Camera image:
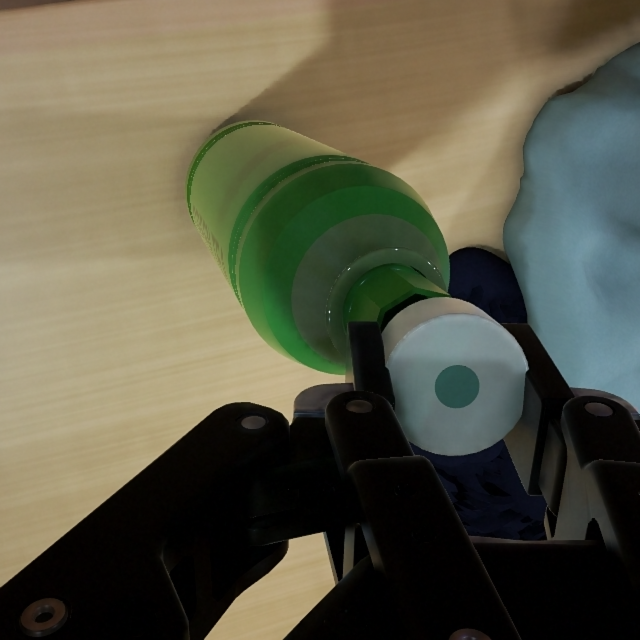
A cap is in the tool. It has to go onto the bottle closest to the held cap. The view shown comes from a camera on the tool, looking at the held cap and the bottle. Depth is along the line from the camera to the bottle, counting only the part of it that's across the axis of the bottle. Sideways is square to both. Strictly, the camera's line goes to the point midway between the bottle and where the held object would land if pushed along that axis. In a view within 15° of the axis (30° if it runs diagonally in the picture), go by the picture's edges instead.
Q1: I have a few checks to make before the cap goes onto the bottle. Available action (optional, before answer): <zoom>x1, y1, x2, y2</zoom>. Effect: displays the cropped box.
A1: <zoom>350, 230, 560, 440</zoom>
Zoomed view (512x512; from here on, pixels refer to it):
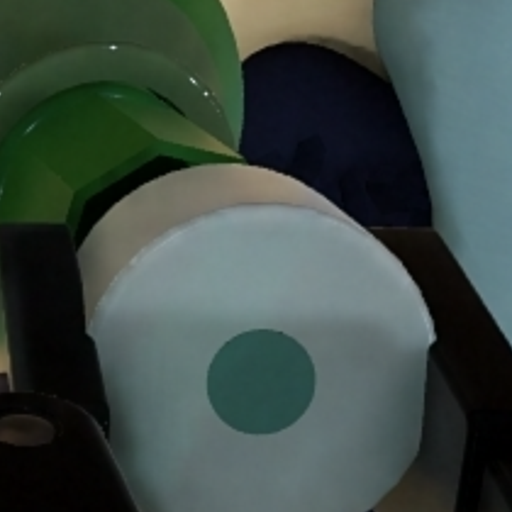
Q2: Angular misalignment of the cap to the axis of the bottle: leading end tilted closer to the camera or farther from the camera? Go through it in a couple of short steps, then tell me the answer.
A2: If it were straight, the cap would be seen about 34° from end-on
It's seen about 17° from end-on
Its tail end leans 34 - 17 = 17° closer to the camera, so its leading end points farther from the camera
Final answer: farther
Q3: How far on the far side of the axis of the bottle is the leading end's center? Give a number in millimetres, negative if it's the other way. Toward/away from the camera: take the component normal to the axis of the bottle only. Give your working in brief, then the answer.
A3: Leading end at [218, 320], bottle at [164, 259]
Gap along the axis ≈ 9.8 mm
Pushed straight on, it lands at [176, 282]
Its miss has a component of 24.0 px farther from the camera
Scale that way ≈ 8.72 px/mm
Offset = 24.0 / 8.72 = 2.8 mm
Final answer: +2.8
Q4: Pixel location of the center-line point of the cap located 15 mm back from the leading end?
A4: [248, 363]
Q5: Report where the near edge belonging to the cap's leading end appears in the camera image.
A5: [103, 212]
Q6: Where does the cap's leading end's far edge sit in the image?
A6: [330, 425]
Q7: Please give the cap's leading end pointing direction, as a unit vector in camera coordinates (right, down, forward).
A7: [-0.01, -0.19, 0.98]
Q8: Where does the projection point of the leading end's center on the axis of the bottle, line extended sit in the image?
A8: [206, 296]
